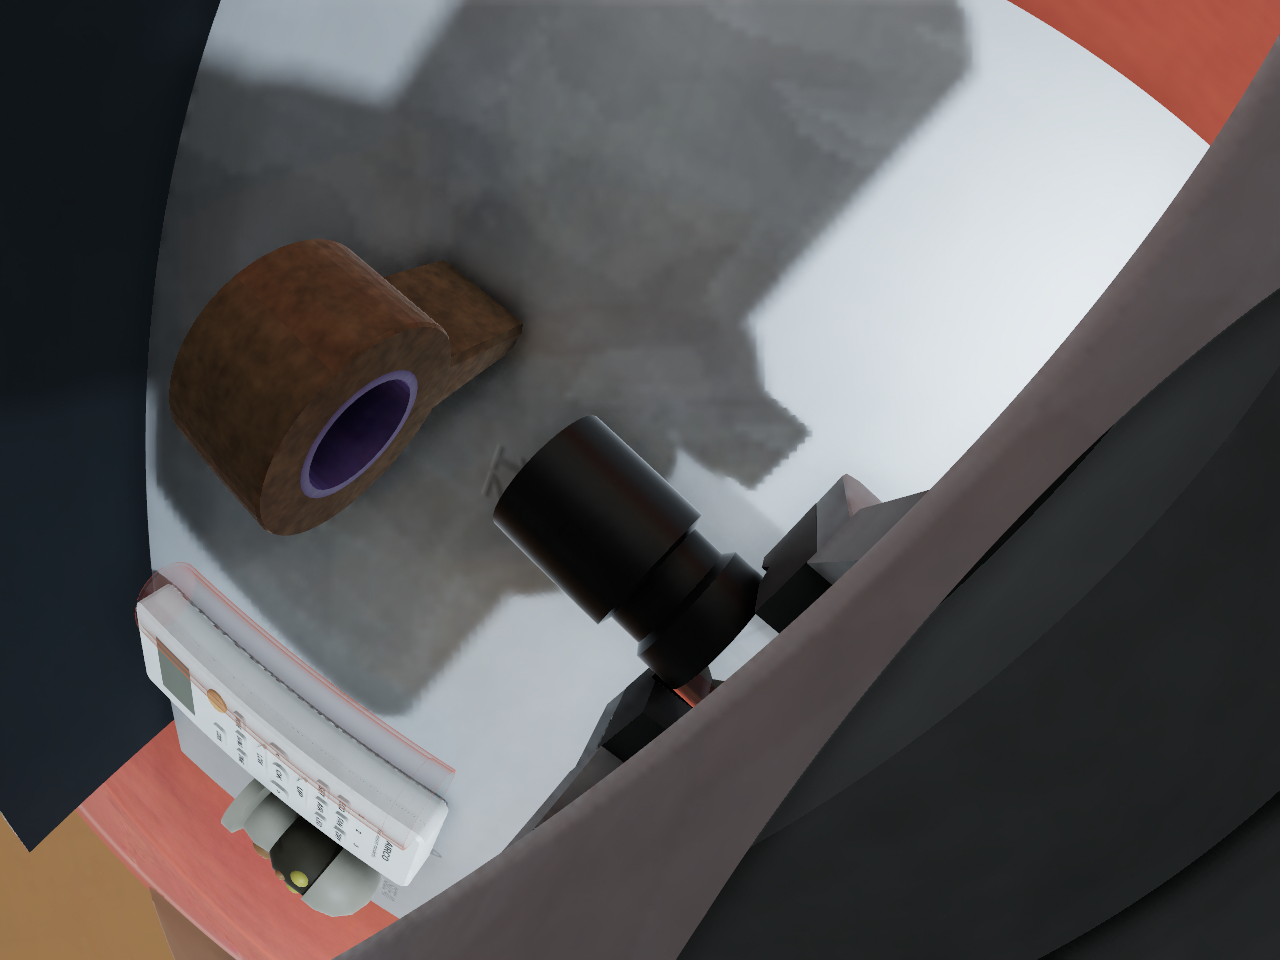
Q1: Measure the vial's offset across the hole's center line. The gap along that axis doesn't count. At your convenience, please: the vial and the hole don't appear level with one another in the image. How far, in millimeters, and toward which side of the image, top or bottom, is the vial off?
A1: Toward the top, 12.9 mm

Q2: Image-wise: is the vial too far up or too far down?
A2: Too far up

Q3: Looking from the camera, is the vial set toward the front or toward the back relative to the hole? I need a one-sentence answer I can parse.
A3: It is set toward the front.

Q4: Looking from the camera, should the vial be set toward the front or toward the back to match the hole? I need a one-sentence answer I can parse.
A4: It should be set toward the back.

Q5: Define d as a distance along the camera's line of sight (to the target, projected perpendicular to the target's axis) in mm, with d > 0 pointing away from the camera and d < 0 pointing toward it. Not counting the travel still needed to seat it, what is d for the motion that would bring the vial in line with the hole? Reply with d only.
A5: 4.1

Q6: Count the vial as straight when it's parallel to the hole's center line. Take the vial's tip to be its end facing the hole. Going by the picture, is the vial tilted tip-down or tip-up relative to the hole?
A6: tip-up

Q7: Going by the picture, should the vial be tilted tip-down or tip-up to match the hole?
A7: tip-down

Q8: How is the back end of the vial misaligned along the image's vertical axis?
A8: Tilted down

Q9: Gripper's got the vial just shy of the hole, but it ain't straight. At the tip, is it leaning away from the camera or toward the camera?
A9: Away
